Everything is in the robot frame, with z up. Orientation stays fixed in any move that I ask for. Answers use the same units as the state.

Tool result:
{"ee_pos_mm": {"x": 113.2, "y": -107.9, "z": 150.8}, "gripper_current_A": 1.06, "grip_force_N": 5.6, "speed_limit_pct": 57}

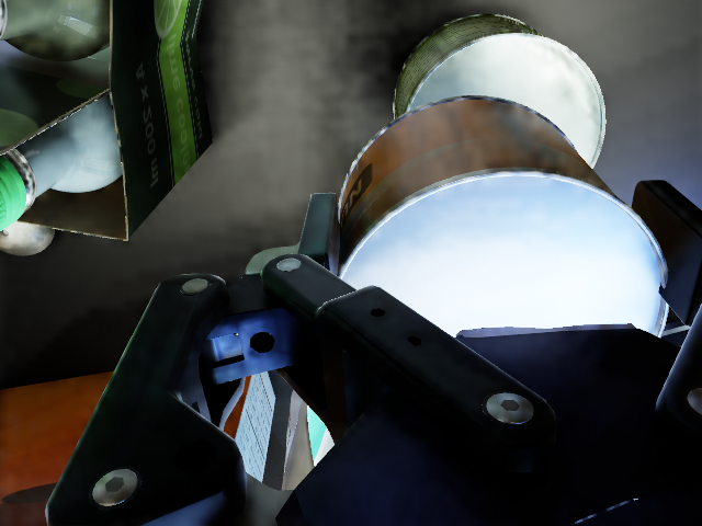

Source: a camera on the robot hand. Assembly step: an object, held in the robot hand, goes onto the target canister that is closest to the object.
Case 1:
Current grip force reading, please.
5.6 N
